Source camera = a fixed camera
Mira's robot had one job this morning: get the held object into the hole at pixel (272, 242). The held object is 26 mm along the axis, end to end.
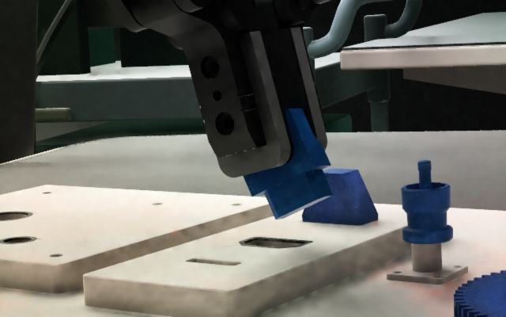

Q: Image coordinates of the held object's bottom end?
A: [302, 208]

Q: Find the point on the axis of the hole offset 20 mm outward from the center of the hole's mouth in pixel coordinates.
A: [268, 174]

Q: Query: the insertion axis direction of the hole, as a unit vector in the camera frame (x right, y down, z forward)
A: [0.05, 0.99, 0.13]

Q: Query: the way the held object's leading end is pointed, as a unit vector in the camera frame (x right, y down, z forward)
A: [0.39, 0.91, -0.13]

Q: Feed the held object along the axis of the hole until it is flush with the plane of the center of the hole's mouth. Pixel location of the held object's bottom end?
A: [304, 247]

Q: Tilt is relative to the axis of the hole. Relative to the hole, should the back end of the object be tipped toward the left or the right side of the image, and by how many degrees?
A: Toward the right side, 20 degrees

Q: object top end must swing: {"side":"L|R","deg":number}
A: {"side":"R","deg":20}

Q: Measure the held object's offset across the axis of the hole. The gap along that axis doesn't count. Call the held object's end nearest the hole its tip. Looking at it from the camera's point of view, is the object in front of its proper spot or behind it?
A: front

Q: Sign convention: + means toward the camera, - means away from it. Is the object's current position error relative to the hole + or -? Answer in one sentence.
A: The error is +.

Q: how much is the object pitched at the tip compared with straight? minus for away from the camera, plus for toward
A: +15°

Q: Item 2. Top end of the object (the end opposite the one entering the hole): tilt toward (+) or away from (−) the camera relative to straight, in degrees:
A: -15°

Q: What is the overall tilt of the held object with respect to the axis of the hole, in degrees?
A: 25°
